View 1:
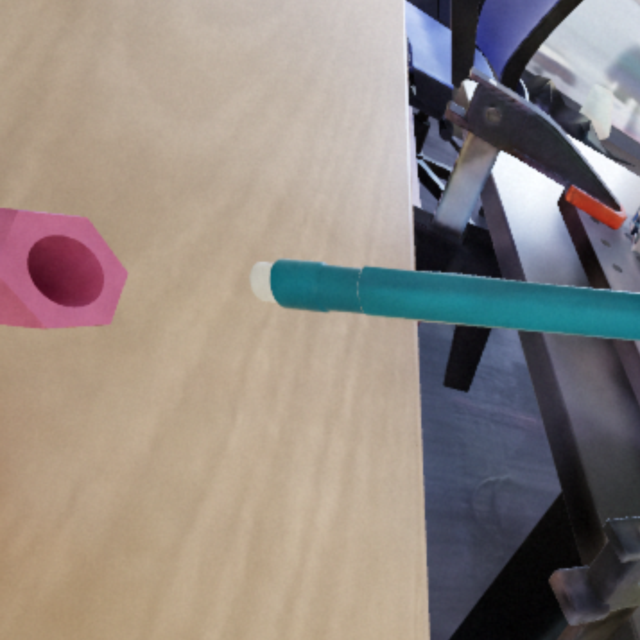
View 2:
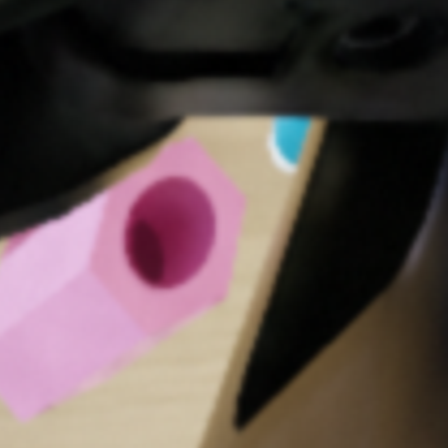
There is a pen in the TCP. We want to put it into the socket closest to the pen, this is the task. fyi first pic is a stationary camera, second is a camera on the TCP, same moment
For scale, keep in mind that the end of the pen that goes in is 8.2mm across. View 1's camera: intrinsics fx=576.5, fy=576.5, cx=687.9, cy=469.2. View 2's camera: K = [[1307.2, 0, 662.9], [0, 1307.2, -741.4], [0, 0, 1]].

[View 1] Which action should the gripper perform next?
Tilt the pen's back end 8° nearer to the camera, pivoting on its leading end. Move the pen 1.5 mm toward the bottom of the picture. Then slide it straight in.
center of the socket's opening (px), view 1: (67, 271)
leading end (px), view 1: (260, 281)
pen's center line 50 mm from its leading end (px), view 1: (564, 310)
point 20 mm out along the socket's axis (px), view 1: (181, 283)
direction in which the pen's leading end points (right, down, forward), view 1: [-0.99, -0.07, -0.11]
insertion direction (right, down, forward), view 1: [-0.99, -0.11, 0.03]
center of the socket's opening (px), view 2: (170, 231)
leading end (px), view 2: (295, 144)
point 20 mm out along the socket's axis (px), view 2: (245, 174)
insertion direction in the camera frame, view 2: [-0.60, 0.66, 0.44]
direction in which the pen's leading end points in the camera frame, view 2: [-0.50, 0.76, 0.42]
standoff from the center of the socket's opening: 34.1 mm
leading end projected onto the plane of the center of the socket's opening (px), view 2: (163, 243)
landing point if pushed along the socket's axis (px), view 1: (64, 262)
